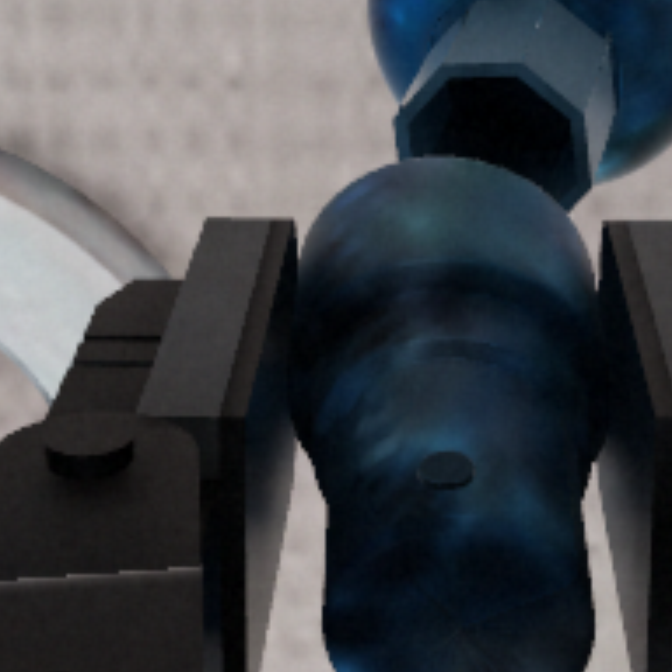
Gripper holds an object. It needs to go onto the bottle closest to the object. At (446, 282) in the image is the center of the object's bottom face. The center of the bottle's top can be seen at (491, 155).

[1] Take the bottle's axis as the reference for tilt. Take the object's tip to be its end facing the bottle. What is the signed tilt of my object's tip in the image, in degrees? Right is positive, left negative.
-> -11°
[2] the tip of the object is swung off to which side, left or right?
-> left
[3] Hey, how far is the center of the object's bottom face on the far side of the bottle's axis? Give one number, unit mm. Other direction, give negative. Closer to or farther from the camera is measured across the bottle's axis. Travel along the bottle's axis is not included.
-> 2.3
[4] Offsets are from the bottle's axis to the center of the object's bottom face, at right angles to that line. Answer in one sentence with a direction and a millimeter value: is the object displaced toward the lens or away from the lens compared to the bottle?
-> It is displaced 2.3 mm away from the lens.
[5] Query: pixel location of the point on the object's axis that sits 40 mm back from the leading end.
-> (442, 613)
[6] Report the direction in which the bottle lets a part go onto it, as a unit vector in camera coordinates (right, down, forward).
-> [0.15, -0.32, 0.93]
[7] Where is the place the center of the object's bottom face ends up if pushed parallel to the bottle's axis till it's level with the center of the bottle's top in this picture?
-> (487, 178)
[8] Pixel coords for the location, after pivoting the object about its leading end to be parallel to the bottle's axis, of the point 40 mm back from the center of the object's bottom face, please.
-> (325, 595)
